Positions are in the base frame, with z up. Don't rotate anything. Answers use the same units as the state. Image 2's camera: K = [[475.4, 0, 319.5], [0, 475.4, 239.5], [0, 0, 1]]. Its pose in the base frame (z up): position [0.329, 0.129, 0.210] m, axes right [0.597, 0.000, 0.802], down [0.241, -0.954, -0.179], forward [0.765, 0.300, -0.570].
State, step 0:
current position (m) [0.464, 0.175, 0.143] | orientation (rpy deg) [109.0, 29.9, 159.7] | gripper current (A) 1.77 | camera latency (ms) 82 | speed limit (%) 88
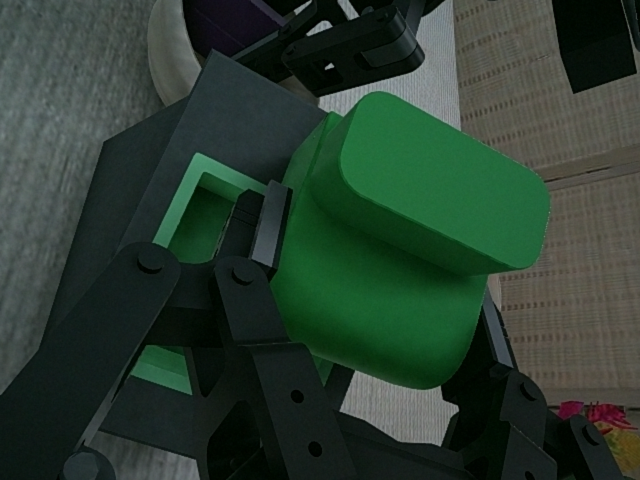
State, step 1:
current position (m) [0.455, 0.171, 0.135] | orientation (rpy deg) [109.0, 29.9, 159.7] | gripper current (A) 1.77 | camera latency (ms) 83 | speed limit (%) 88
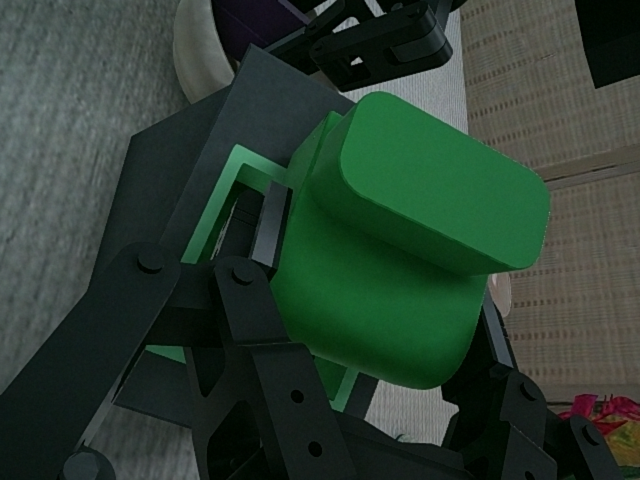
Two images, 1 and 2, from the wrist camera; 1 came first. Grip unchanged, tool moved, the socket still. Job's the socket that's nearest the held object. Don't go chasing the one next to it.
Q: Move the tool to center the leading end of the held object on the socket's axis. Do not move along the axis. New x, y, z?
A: [0.442, 0.164, 0.124]
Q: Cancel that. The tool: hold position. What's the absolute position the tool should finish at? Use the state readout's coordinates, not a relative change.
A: [0.455, 0.171, 0.135]
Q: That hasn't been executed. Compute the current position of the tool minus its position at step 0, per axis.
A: [-0.009, -0.004, -0.008]
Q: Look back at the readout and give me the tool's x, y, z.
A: [0.455, 0.171, 0.135]
